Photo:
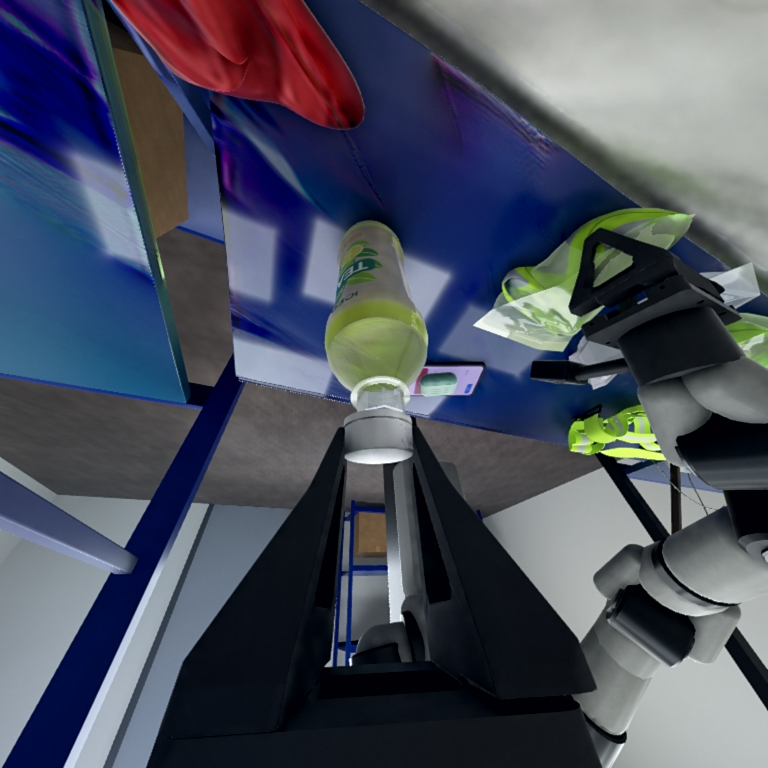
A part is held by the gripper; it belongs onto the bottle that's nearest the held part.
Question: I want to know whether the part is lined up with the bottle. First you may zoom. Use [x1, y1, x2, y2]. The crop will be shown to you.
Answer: [320, 370, 430, 480]
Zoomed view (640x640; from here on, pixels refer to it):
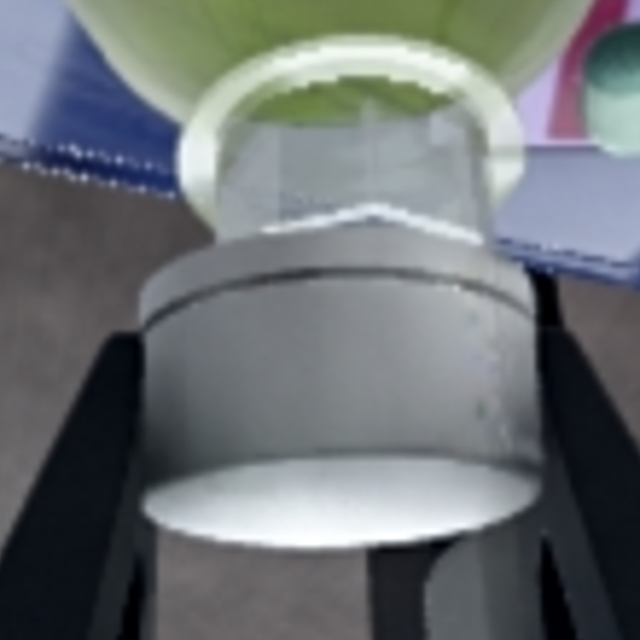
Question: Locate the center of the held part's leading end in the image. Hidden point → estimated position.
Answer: [336, 302]
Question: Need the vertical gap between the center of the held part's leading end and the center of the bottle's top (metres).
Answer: 0.0056
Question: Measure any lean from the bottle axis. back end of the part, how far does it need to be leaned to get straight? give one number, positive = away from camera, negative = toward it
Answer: -14°
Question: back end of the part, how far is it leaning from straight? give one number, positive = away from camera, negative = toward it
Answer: +14°
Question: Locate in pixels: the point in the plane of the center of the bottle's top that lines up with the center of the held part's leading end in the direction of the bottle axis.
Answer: [334, 245]
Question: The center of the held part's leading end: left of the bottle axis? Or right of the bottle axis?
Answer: left
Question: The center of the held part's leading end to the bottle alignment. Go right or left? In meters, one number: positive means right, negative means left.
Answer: +0.0019
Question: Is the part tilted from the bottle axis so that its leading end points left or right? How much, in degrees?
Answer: 1° right
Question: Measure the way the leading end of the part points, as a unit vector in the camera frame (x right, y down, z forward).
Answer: [-0.04, -0.88, 0.48]
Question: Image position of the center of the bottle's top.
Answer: [359, 291]
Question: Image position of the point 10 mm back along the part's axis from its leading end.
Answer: [340, 427]
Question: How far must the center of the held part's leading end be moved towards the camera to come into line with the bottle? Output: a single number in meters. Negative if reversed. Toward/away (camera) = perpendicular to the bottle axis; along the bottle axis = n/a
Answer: -0.0069
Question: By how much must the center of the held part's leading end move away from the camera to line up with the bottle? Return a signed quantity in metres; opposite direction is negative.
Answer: +0.0069
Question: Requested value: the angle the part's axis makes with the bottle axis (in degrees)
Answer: 14
